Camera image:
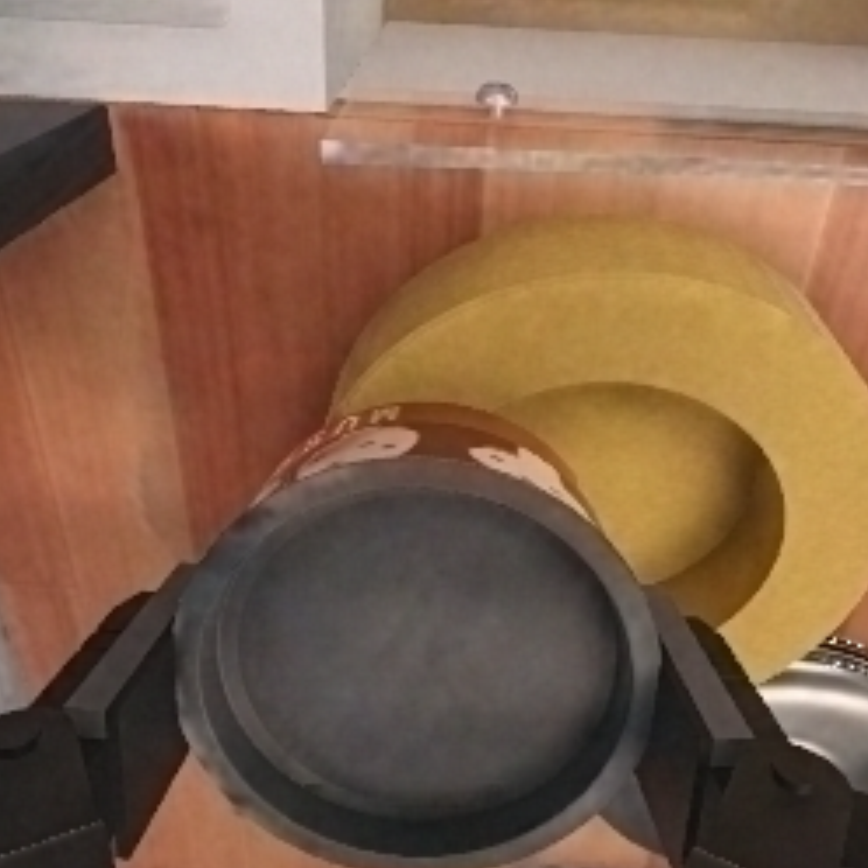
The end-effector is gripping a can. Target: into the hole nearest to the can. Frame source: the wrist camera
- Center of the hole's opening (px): (595, 539)
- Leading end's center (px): (425, 570)
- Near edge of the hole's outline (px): (602, 381)
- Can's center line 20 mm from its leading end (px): (418, 639)
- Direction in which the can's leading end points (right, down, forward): [0.02, -0.30, 0.95]
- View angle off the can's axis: 30.2°
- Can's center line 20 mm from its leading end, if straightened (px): (415, 664)
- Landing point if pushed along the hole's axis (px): (429, 534)

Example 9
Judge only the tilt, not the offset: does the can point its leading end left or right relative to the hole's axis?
Left

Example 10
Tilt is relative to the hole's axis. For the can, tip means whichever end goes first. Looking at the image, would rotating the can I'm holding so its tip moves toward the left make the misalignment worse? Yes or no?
Yes

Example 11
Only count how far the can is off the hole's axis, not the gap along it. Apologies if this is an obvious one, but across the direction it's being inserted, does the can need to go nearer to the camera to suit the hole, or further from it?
further

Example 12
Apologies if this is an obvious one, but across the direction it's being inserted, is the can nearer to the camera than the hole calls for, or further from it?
nearer

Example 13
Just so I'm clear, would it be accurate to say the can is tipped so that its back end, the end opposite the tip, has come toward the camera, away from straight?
Yes
